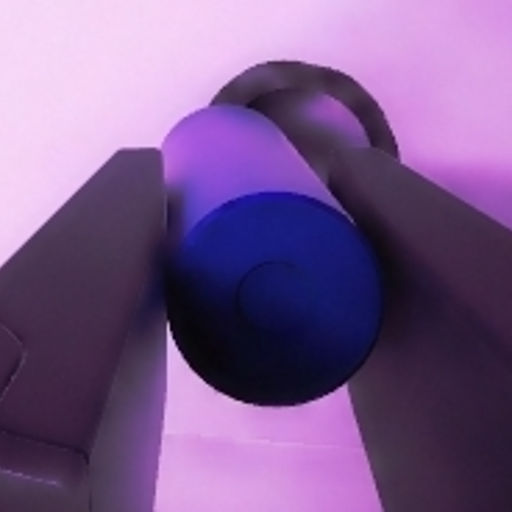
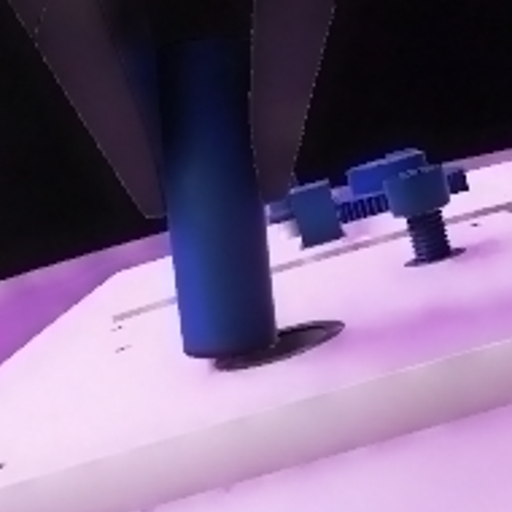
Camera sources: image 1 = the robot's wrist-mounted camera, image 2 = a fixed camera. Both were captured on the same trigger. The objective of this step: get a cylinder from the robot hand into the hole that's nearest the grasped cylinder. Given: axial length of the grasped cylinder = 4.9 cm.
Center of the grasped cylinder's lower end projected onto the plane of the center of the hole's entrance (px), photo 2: (234, 358)
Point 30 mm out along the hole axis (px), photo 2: (226, 165)
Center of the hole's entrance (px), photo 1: (295, 161)
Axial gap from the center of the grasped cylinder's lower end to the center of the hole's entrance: 1.7 mm
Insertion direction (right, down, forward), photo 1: [0.22, -0.11, 0.97]
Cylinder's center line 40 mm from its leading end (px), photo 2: (207, 100)
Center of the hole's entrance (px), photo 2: (279, 343)
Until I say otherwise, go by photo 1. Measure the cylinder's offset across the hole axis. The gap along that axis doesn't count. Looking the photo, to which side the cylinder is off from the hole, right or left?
Left
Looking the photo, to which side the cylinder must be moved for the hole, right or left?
Right
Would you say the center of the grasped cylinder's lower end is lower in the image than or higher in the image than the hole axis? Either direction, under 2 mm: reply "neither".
neither
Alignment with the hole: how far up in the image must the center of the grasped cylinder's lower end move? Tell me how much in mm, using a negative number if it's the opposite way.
+1.3
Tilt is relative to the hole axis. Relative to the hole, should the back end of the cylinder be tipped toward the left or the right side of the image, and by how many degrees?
Toward the left side, 10 degrees
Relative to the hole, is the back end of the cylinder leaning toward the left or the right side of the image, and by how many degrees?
Toward the right side, 10 degrees
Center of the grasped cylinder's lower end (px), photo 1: (224, 173)
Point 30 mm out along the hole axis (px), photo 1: (276, 242)
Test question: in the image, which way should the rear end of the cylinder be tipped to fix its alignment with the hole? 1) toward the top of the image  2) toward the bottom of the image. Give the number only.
2
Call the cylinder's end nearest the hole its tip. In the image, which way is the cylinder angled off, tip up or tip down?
Tip down
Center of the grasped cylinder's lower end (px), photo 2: (231, 348)
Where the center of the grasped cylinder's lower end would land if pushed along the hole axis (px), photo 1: (226, 169)
